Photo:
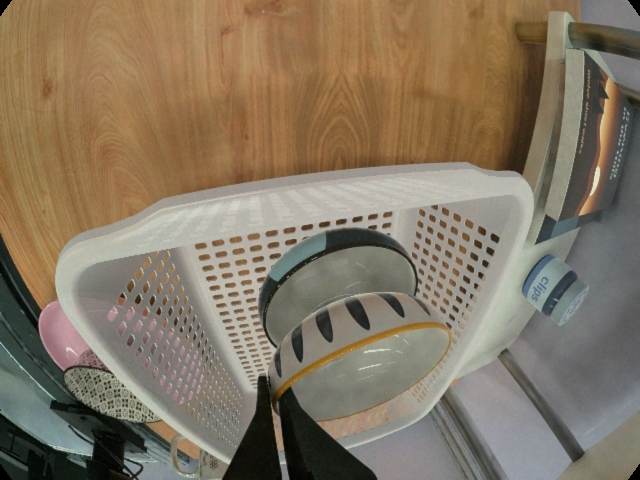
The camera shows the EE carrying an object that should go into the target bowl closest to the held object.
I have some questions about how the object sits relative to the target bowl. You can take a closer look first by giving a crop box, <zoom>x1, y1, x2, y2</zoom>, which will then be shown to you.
<zoom>140, 160, 460, 480</zoom>
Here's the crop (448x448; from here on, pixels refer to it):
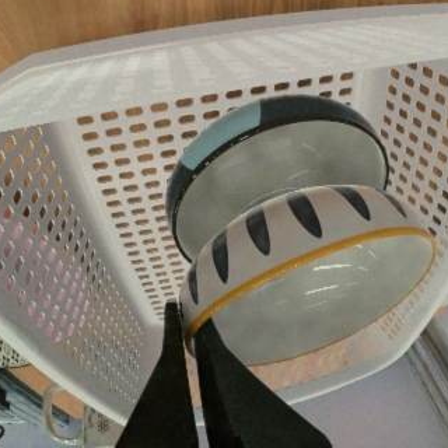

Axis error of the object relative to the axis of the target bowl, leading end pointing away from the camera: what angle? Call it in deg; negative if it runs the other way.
-4

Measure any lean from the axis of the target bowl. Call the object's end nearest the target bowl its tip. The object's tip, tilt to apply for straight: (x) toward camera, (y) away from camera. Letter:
y
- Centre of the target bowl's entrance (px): [288, 214]
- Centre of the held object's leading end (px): [279, 223]
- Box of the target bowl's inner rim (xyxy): [177, 121, 386, 279]
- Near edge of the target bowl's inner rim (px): [253, 133]
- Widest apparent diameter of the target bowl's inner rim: 222 px
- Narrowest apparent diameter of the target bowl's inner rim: 139 px
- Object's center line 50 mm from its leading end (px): [318, 311]
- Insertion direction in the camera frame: [-0.26, -0.51, 0.82]
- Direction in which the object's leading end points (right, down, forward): [-0.28, -0.56, 0.78]
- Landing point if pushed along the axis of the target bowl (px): [277, 218]
